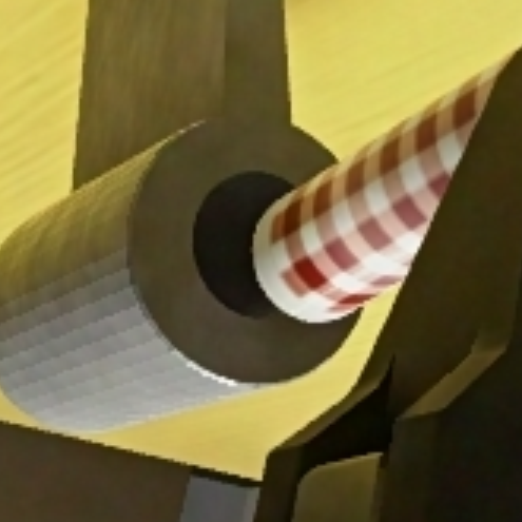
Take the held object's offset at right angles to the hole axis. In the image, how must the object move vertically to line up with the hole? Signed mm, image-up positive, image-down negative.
+3.8 mm
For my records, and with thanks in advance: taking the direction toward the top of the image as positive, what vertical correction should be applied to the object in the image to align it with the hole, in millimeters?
+3.8 mm
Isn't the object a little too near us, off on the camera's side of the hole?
Yes
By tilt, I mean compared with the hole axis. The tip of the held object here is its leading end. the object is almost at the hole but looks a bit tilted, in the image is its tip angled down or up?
its tip is angled down.
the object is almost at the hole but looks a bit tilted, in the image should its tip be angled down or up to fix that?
its tip should be angled up.
